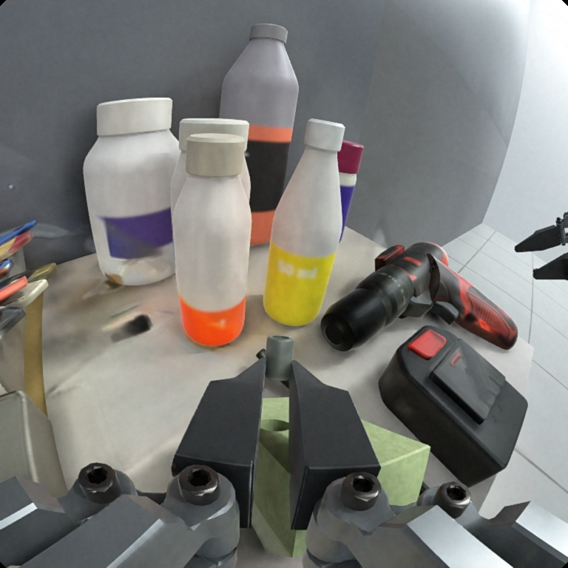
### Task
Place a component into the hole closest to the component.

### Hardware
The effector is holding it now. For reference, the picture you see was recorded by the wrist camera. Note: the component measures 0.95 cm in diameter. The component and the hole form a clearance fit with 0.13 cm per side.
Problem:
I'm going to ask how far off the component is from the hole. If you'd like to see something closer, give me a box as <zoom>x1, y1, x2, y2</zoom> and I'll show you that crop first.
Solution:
<zoom>170, 290, 330, 450</zoom>
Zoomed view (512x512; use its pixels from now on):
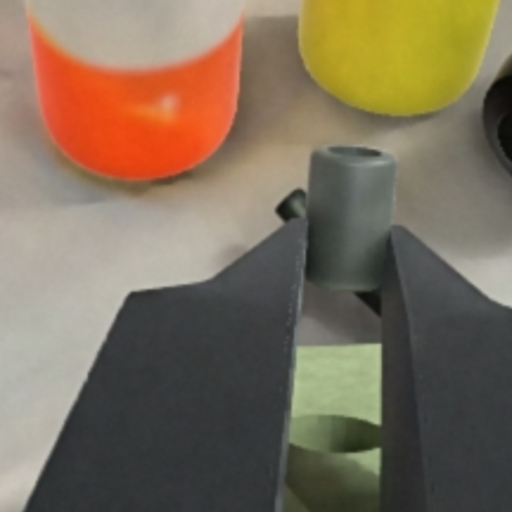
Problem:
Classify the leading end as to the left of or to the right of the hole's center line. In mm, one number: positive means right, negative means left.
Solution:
0
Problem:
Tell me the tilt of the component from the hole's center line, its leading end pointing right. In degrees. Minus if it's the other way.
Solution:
-1
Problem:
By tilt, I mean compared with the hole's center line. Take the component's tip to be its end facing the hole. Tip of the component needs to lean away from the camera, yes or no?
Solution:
No
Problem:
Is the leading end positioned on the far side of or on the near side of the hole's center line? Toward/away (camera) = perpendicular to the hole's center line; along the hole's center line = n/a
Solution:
far side
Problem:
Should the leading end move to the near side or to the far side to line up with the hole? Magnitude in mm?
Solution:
5 mm to the near side
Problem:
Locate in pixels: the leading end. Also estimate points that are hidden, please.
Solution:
[343, 279]
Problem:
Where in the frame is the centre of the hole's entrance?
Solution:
[332, 432]
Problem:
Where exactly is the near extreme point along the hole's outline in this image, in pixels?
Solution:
[331, 452]
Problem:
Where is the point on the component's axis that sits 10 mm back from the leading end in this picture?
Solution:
[351, 193]
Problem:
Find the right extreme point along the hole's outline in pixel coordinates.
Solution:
[389, 436]
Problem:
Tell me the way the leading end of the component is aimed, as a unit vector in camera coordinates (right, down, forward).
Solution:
[-0.09, 1.00, -0.01]
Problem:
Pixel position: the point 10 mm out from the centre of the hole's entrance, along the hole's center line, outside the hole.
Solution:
[339, 346]
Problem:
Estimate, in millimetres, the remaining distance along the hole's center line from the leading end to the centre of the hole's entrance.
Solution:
17 mm
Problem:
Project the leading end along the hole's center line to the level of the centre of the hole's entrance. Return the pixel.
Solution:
[332, 417]
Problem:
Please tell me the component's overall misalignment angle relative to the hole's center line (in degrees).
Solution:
9
